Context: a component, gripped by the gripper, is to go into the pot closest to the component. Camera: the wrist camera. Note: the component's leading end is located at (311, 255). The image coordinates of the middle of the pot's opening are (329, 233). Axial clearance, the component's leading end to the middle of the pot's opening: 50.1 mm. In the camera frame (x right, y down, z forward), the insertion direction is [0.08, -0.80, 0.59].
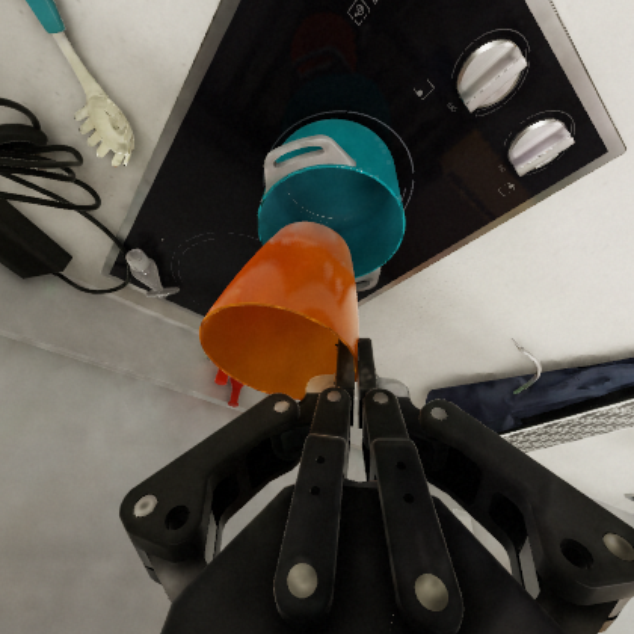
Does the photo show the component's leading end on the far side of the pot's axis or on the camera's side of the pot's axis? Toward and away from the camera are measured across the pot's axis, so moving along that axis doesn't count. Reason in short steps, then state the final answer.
Leading end at (311, 255), pot at (329, 233)
Gap along the axis ≈ 50.1 mm
Pushed straight in, it lands at (316, 205)
Its miss has a component of 26.3 px towards the camera
Scale that way ≈ 1.08 px/mm
Offset = 26.3 / 1.08 = 24.4 mm
=> camera's side

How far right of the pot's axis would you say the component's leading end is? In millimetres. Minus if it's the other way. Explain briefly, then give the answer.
Leading end at (311, 255), pot at (329, 233)
Gap along the axis ≈ 50.1 mm
Pushed straight in, it lands at (316, 205)
Its miss has a component of 15.4 px left
Scale that way ≈ 1.34 px/mm
Offset = 15.4 / 1.34 = 11.5 mm
=> -11.5

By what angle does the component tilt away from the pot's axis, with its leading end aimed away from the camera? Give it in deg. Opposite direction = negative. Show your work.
If it were straight, the component would be seen about 45° from end-on
It's seen about 41° from end-on
Its rear end leans 45 - 41 = 4° towards the camera, so its leading end points away from the camera
=> 4

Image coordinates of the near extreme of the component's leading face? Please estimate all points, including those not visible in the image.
(313, 221)

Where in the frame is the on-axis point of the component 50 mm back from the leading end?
(291, 314)

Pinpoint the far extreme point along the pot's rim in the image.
(324, 280)

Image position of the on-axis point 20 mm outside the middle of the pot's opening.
(328, 251)

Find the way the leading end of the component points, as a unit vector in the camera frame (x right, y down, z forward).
[0.22, -0.73, 0.65]

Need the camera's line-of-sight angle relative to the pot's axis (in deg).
41°

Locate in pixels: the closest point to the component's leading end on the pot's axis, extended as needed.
(326, 282)
